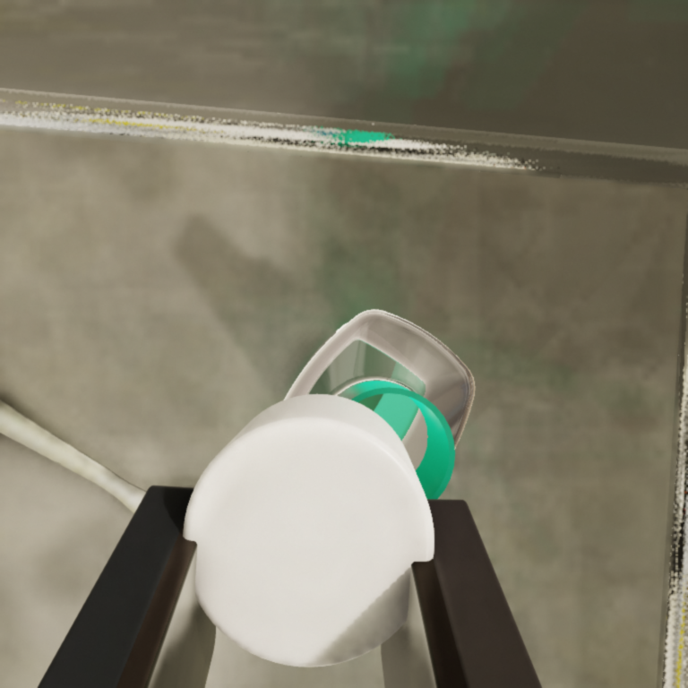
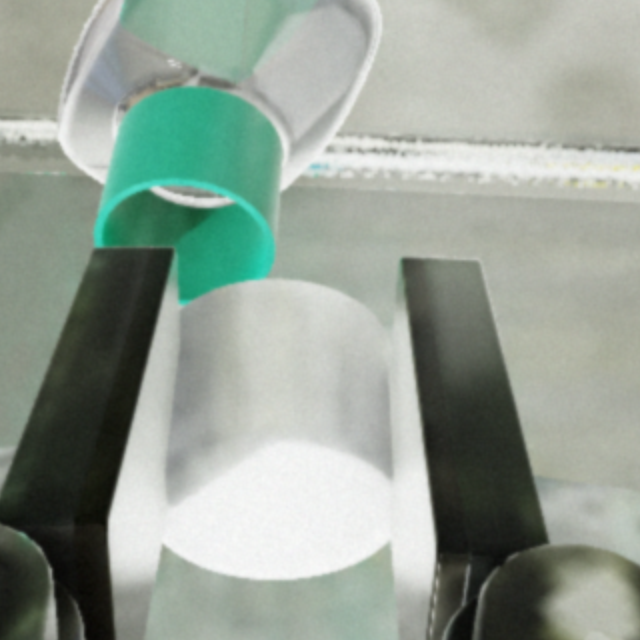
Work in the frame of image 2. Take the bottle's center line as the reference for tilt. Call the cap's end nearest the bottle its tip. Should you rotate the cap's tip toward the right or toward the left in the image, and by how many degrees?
Toward the right, 4°

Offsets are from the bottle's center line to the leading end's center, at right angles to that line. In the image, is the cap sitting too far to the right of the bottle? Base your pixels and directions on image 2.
Yes

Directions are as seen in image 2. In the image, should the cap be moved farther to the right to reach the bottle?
No

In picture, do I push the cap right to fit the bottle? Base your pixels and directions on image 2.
No

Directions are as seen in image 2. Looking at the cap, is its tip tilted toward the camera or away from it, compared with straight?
away

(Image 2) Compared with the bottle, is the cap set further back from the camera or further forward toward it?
Further forward

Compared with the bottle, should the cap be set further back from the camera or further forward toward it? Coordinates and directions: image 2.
Further back

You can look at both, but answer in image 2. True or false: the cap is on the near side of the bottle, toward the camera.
True
